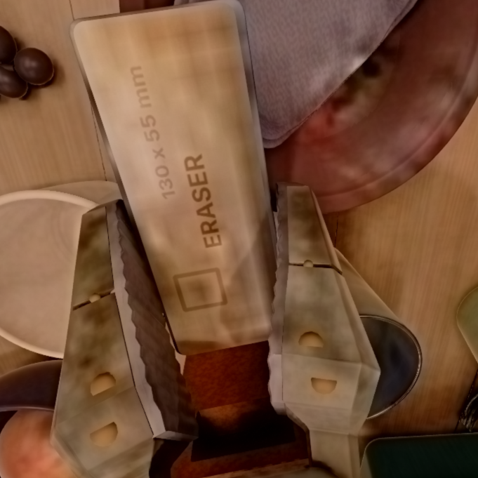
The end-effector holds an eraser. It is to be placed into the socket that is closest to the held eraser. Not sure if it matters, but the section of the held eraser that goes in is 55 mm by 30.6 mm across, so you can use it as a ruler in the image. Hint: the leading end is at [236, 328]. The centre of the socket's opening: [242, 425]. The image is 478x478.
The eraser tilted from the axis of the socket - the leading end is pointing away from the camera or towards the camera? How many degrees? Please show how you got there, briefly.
Leading end at [236, 328]
50 mm back along its center line: [214, 234]
If it were straight, that would be at [212, 238]
The difference has a component of 3.6 px away from the camera
At about 0.86 px/mm, that's 3.6 / 0.86 = 4.2 mm
Its tail end leans asin(4.2 / 50) = 5° that way, so its leading end points towards the camera
=> 5 deg towards
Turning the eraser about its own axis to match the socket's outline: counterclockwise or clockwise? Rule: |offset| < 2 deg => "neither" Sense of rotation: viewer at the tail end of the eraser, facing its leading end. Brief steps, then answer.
Across its leading end, its midline runs from [184, 338] to [288, 318]
Matched to the socket, that would run from [184, 338] to [288, 319]
So it's rolled about 1° counterclockwise
=> neither
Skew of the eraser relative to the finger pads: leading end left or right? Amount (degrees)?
1 deg right
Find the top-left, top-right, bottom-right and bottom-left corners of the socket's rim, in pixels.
[196, 410], [288, 392], [295, 441], [190, 462]
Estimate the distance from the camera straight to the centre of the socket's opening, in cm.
23.6 cm
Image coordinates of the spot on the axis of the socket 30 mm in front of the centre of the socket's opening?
[232, 389]
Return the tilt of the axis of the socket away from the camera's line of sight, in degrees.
40
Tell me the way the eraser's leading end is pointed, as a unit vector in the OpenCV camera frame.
[0.14, 0.91, 0.40]
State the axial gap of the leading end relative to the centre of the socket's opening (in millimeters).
71.6
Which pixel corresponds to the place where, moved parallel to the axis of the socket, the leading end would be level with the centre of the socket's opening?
[262, 422]
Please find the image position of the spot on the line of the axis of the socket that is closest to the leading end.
[213, 331]
